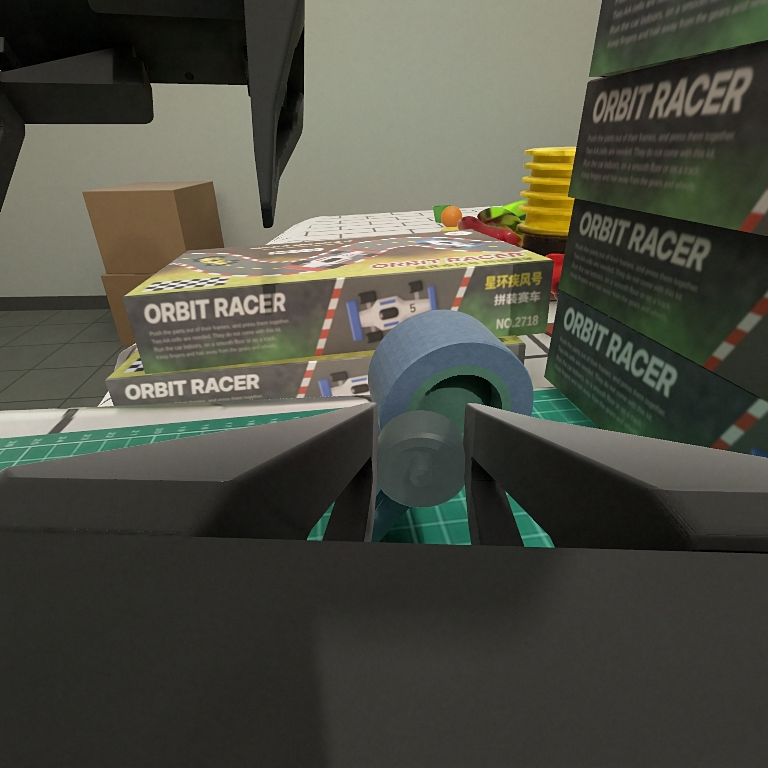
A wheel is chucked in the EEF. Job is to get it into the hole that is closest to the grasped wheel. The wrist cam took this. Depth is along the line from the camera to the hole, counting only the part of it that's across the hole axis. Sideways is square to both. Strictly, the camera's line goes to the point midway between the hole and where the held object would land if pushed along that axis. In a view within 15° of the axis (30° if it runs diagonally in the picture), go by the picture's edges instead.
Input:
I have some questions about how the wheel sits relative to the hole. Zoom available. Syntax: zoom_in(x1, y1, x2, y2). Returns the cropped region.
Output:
zoom_in(230, 210, 560, 540)
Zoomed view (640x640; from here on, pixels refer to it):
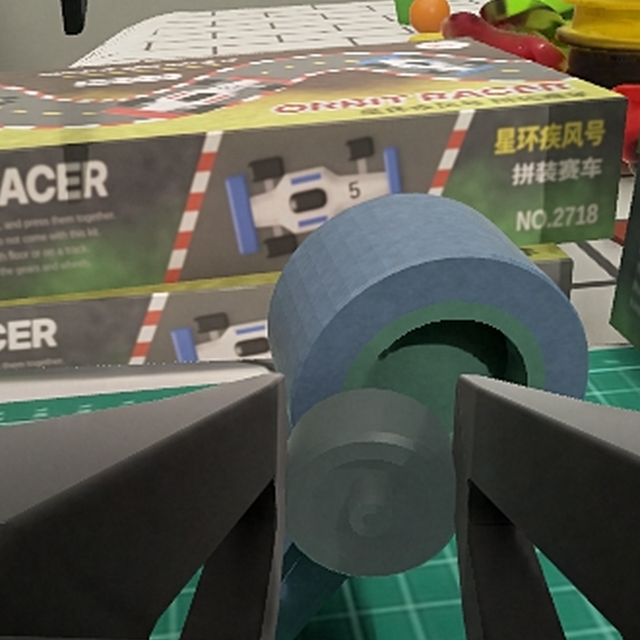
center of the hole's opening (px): (443, 397)
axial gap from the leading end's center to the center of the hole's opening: 8.9 mm

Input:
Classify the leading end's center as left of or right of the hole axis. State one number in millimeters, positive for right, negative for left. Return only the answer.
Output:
-12.2
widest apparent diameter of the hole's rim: 175 px
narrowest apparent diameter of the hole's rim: 141 px
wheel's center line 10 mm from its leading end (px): (370, 506)

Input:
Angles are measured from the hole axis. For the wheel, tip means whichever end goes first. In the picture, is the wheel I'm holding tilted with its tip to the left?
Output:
No

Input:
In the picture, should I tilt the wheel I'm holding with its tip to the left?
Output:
Yes
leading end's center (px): (369, 457)

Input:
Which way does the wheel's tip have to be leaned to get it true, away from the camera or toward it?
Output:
Toward

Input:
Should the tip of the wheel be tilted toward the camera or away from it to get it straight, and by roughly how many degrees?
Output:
Toward the camera, 6°
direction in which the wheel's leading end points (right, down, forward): [0.06, -0.45, 0.89]
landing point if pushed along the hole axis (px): (354, 419)
